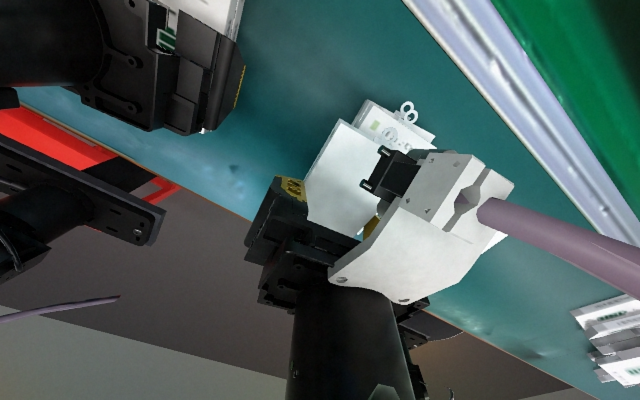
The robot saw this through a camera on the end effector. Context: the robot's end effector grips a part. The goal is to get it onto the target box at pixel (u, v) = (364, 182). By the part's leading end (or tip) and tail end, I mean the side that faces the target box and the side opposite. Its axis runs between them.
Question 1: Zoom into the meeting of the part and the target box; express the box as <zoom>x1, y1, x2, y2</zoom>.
<zoom>220, 0, 530, 310</zoom>
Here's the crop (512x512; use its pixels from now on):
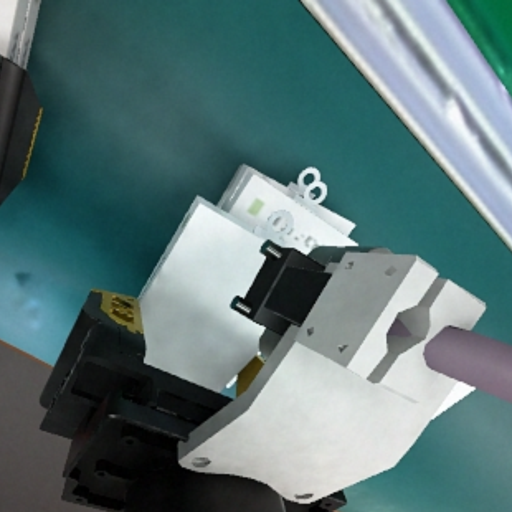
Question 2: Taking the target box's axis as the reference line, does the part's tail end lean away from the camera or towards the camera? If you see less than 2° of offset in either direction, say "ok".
away
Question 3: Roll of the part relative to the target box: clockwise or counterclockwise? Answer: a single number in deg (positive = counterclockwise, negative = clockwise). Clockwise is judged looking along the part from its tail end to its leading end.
0.7
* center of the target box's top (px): (239, 301)
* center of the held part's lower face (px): (193, 325)
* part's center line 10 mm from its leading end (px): (195, 335)
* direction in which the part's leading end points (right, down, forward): [0.00, -0.61, 0.79]
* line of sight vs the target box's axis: 29.5°
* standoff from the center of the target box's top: 21.3 mm
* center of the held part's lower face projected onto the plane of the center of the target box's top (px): (192, 309)
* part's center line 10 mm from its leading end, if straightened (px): (194, 334)
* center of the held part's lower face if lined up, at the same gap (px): (245, 318)
